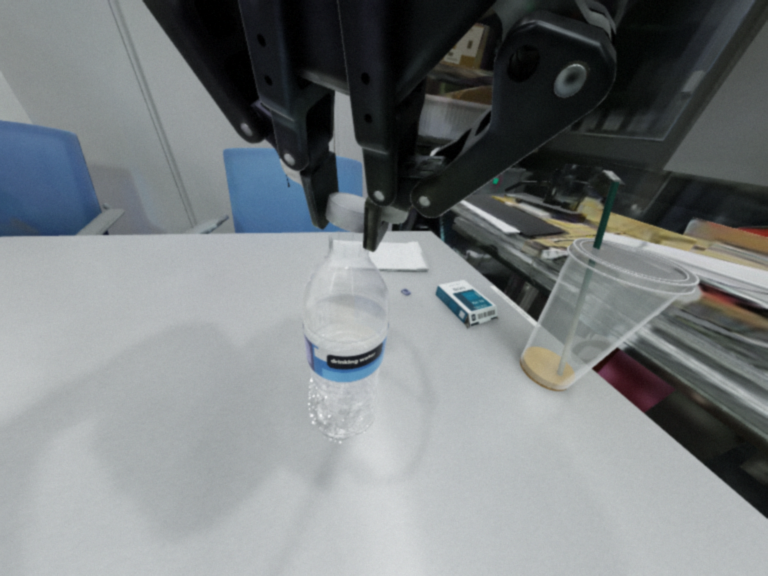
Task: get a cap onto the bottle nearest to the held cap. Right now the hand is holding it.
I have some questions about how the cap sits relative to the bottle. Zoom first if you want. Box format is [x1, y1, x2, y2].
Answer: [300, 160, 400, 260]
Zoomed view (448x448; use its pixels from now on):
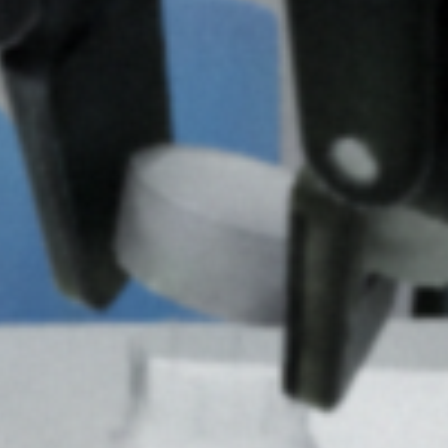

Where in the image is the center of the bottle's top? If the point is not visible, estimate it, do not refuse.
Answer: (219, 347)

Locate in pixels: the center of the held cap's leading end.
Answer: (228, 278)

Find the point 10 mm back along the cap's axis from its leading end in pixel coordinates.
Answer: (246, 203)

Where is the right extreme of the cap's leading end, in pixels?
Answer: (337, 306)

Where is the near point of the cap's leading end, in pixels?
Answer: (226, 324)

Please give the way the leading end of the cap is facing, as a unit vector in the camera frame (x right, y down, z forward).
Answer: [-0.30, 0.78, 0.55]

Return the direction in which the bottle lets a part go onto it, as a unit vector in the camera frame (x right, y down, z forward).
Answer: [-0.11, 0.82, 0.56]

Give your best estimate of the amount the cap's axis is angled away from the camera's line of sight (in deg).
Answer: 69

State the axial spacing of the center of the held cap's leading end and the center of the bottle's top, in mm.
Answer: 8.3

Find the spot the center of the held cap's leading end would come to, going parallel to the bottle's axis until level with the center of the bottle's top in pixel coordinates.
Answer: (226, 338)

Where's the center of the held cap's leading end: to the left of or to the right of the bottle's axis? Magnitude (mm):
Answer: 0.9 mm right

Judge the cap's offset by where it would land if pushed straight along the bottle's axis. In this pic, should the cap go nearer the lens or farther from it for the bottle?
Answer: Nearer

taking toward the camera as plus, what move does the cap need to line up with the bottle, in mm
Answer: +3.0 mm

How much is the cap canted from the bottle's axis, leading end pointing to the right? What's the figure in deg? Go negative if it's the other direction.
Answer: -11

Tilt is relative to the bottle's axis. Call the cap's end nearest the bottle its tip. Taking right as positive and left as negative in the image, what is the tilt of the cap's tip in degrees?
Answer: -11°
